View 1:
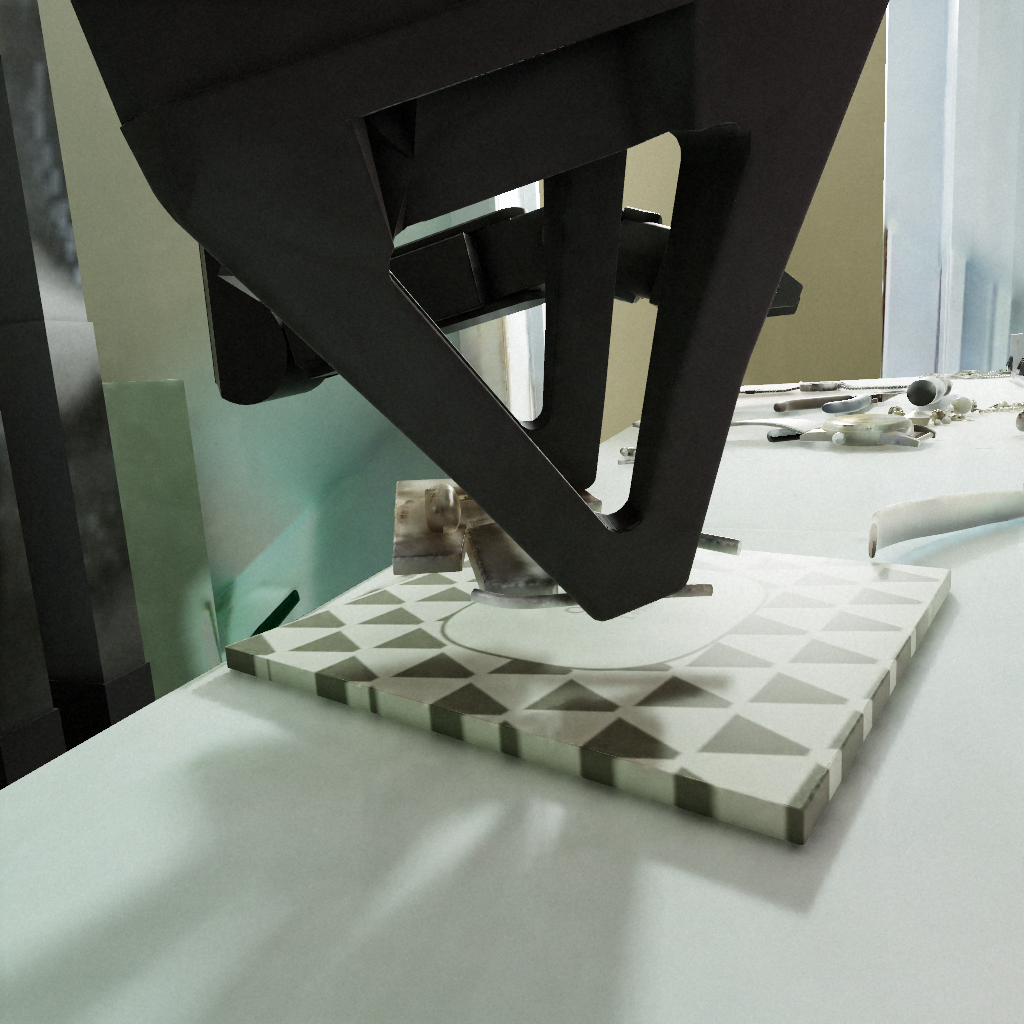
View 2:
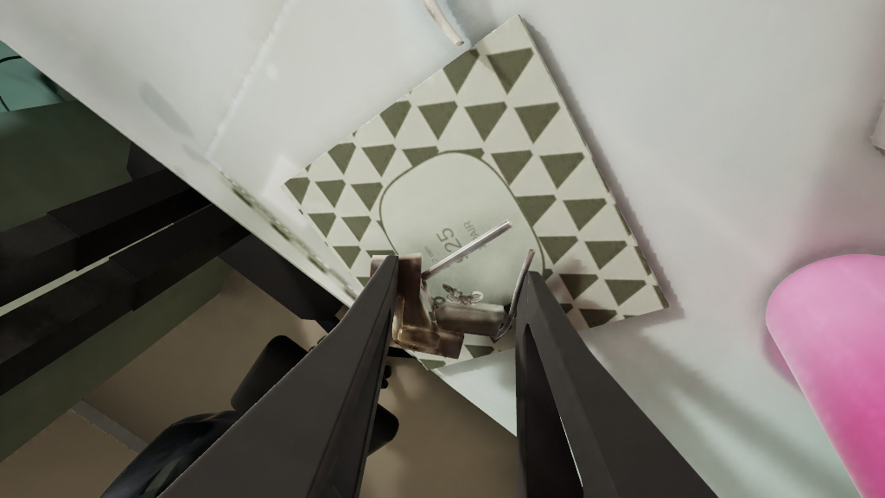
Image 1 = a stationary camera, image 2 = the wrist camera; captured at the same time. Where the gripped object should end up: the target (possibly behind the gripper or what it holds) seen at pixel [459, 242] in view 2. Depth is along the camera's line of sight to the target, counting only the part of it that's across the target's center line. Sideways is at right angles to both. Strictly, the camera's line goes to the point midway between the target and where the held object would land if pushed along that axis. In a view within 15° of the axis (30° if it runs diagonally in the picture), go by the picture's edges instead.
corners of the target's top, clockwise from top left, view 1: [212, 646], [539, 530], [963, 568], [803, 811]
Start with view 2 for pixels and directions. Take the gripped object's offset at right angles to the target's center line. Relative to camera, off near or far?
Far
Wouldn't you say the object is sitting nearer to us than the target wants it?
No
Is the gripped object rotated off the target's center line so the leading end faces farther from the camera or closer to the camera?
farther
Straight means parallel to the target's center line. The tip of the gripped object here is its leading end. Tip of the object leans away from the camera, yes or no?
Yes
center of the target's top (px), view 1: [609, 605]
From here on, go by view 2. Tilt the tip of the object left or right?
Right
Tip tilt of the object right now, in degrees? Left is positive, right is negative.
+13°
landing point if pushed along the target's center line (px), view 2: [453, 274]
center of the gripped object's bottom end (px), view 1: [532, 541]
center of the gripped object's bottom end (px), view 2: [443, 296]
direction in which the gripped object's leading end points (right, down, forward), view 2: [0.04, -0.50, 0.86]
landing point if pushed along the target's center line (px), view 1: [536, 614]
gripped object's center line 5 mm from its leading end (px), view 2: [443, 306]
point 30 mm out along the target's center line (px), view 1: [602, 434]
